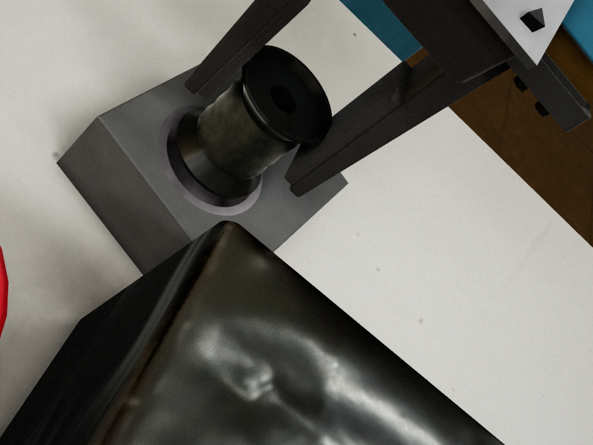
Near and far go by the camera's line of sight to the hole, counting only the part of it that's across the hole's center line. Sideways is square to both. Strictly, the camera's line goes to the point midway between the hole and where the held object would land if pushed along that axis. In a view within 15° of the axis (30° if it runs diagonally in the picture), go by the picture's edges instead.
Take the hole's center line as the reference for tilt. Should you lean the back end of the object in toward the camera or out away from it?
toward
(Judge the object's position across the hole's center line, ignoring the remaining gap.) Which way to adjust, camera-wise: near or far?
Near.
